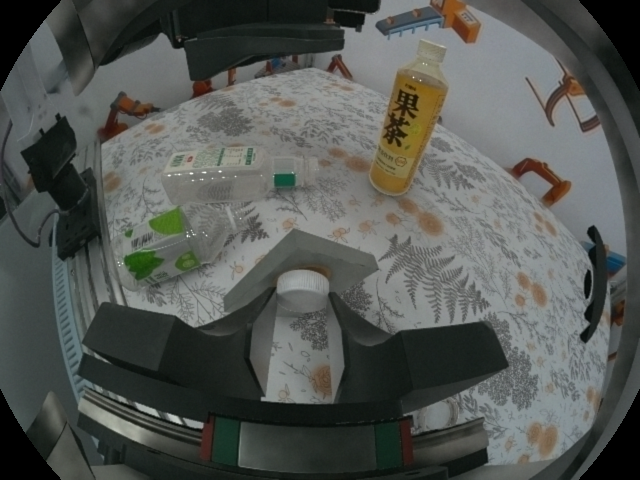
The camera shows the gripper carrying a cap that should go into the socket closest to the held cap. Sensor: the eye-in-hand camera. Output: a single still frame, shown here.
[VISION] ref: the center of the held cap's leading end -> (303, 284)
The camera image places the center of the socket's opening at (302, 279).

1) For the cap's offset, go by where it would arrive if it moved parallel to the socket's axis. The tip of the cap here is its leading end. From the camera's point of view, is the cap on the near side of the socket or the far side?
The near side.
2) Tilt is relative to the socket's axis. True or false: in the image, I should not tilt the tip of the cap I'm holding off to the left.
False
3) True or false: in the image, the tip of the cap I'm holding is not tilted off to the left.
True
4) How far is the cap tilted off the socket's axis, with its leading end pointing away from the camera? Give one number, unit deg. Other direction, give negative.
8
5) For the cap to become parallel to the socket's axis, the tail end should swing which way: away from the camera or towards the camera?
Away
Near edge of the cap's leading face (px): (301, 269)
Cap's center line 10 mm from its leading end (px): (302, 297)
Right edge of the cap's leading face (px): (328, 283)
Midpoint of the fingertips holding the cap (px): (302, 287)
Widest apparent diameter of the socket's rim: 51 px
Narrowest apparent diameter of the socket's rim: 21 px
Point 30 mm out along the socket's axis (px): (311, 323)
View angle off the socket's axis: 65 deg
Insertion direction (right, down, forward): [-0.22, -0.81, 0.54]
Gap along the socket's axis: 4.5 mm
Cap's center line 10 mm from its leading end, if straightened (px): (306, 298)
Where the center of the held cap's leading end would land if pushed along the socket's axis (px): (301, 277)
